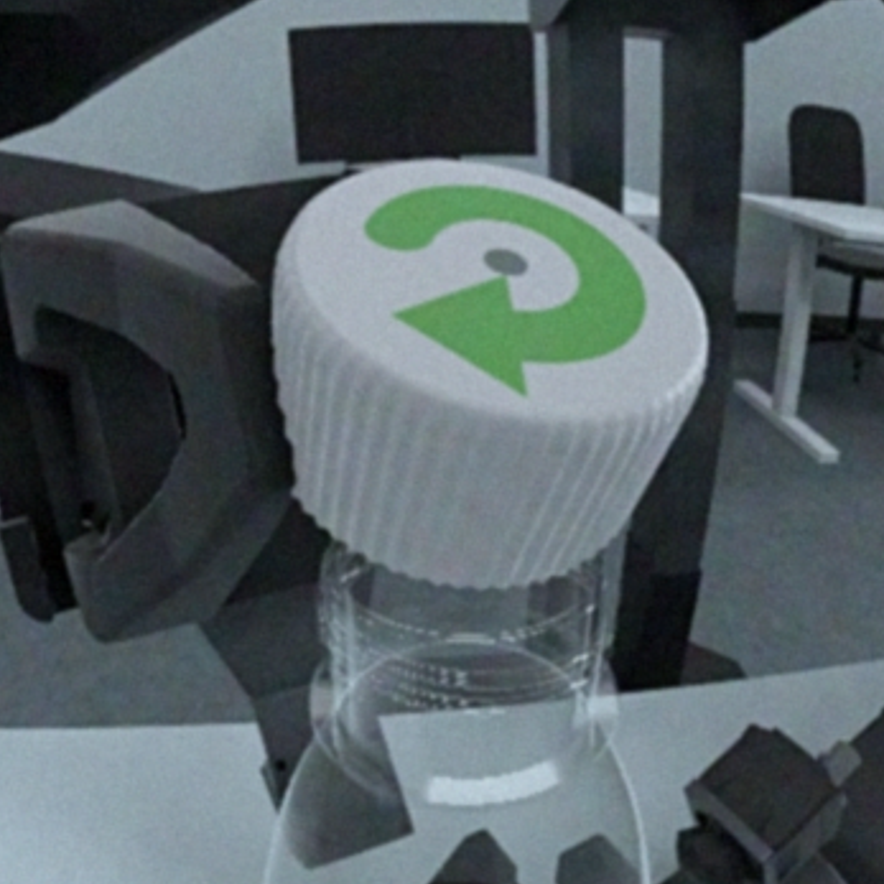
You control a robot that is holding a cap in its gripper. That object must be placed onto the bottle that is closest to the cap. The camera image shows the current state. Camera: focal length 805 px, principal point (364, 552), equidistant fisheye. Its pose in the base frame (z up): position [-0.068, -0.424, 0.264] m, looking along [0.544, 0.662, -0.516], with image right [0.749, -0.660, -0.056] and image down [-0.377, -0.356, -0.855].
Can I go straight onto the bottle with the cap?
Not yet. Swing the cap's tail end 11 deg to the left and 25 deg away from the viewer, pivoting on its bottom. Move the cap 1 mm to the right and 2 mm away from the viewer. Then push it straight on.
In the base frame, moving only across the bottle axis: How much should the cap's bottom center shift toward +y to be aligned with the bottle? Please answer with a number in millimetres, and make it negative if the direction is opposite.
+1
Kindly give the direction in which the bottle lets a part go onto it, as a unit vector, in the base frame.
[0.00, 0.00, -1.00]
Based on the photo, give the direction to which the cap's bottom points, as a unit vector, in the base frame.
[0.17, 0.42, -0.89]
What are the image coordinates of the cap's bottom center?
(459, 426)
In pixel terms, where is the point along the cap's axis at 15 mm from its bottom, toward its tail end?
(499, 284)
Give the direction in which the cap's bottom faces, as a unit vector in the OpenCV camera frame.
[-0.10, 0.54, 0.83]
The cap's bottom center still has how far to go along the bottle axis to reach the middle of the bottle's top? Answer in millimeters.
14 mm
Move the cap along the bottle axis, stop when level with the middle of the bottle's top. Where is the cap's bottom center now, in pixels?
(459, 567)
